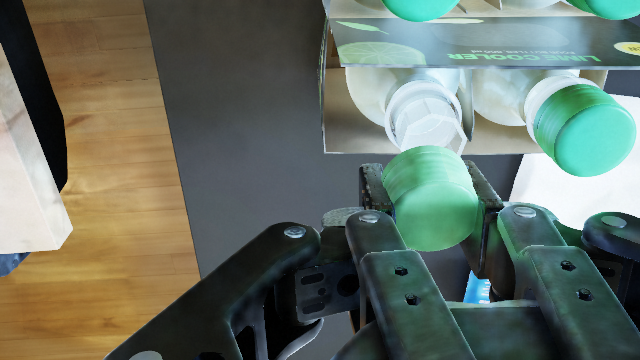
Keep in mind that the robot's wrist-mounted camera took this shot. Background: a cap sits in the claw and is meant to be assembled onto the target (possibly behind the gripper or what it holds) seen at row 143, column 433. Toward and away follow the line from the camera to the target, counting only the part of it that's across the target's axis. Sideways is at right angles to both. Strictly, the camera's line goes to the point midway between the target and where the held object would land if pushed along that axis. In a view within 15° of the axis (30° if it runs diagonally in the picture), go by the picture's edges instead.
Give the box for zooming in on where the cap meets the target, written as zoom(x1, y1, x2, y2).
zoom(300, 80, 490, 270)
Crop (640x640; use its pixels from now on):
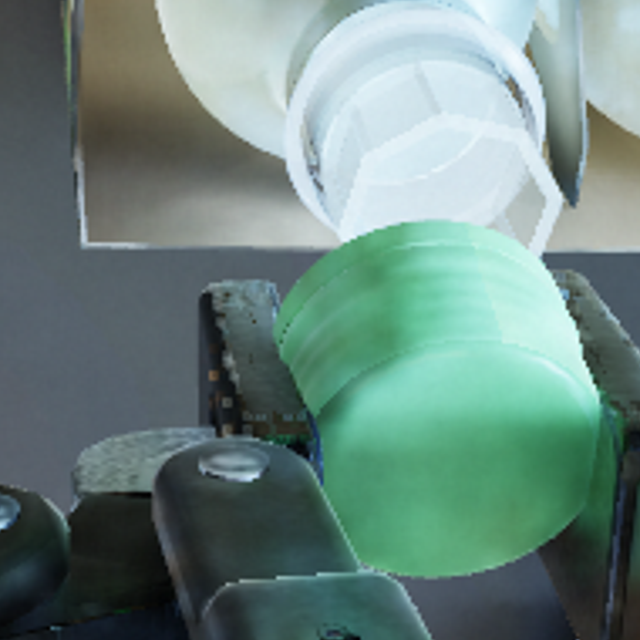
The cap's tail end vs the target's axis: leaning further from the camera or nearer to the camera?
further
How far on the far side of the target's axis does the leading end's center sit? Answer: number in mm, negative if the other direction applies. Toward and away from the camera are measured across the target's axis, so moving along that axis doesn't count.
3.9
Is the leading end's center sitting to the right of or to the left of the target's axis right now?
left
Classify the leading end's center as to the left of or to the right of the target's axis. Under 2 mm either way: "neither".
left
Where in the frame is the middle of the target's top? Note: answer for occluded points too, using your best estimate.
(449, 215)
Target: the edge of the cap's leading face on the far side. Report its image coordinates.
(459, 447)
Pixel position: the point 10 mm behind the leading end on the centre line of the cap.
(436, 413)
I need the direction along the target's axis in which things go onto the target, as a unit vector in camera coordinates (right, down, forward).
[0.00, -0.49, 0.87]
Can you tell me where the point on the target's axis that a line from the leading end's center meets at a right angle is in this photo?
(478, 279)
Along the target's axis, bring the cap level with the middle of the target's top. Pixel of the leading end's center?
(392, 276)
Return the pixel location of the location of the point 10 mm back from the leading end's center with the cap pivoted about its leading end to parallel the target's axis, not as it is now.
(436, 402)
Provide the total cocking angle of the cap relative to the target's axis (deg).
6 degrees
